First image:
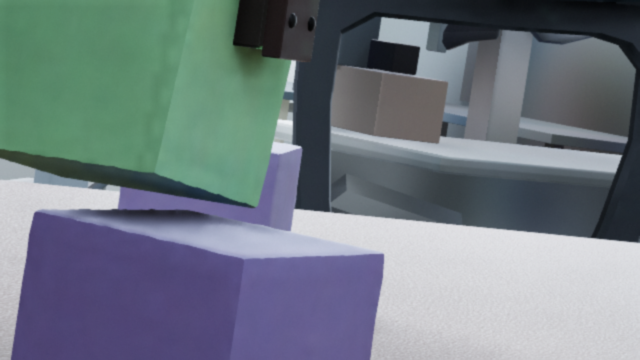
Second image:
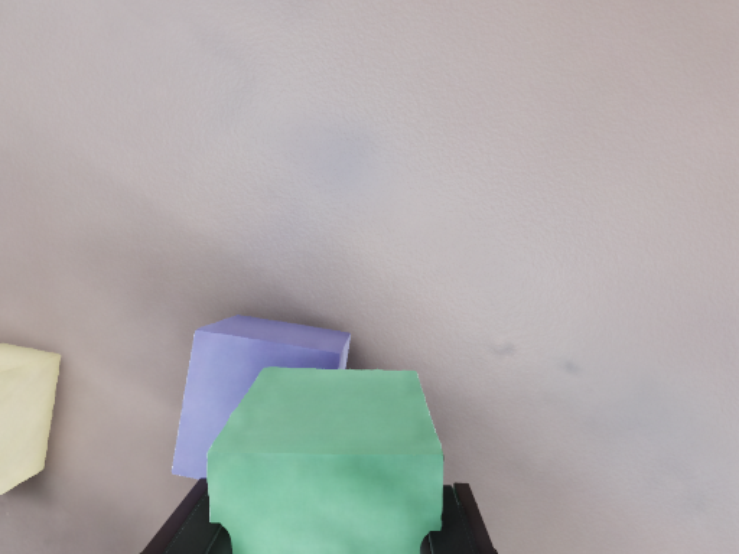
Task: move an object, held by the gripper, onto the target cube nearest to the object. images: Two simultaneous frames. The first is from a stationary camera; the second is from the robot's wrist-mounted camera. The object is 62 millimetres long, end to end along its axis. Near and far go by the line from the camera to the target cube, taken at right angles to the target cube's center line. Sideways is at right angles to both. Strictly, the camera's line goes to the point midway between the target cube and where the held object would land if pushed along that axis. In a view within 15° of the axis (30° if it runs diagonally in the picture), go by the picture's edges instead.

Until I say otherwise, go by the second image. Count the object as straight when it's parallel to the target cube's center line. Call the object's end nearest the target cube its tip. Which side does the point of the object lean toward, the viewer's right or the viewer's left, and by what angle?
The viewer's left, 5°
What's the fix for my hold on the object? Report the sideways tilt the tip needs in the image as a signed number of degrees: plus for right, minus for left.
5°
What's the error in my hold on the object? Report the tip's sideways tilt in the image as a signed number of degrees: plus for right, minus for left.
-5°
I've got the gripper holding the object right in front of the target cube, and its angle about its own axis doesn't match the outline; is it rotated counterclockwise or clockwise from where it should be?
It's rotated 9° counterclockwise from where it should be.
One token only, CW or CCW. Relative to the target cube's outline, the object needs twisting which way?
CW
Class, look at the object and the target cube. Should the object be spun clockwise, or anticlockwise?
clockwise
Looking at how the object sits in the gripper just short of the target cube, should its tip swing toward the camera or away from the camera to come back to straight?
Its tip should swing 7° away from the camera.
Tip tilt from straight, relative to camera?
7° toward the camera.
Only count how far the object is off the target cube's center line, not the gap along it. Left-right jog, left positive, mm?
33.7 mm
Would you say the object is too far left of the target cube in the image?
No
